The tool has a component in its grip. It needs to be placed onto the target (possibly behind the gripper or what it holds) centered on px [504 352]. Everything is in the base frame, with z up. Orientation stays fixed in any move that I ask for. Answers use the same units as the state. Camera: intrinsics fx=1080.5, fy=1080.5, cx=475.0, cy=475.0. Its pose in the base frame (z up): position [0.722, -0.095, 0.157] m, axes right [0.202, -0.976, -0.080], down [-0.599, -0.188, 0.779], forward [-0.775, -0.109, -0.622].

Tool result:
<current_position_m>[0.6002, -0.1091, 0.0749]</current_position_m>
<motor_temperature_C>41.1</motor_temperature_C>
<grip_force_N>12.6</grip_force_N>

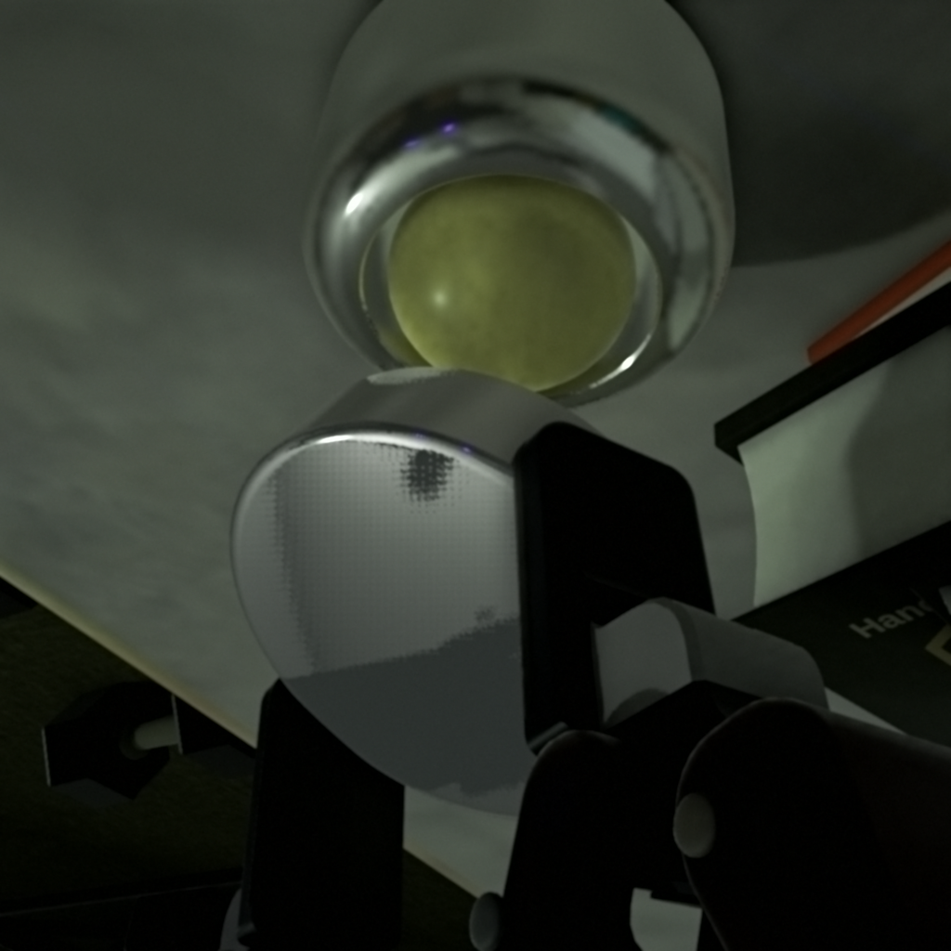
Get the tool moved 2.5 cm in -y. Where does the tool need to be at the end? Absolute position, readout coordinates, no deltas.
[0.6002, -0.1341, 0.0749]
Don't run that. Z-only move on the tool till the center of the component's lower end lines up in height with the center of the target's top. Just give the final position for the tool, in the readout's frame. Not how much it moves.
[0.6002, -0.1091, 0.0334]
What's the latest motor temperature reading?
41.1 C
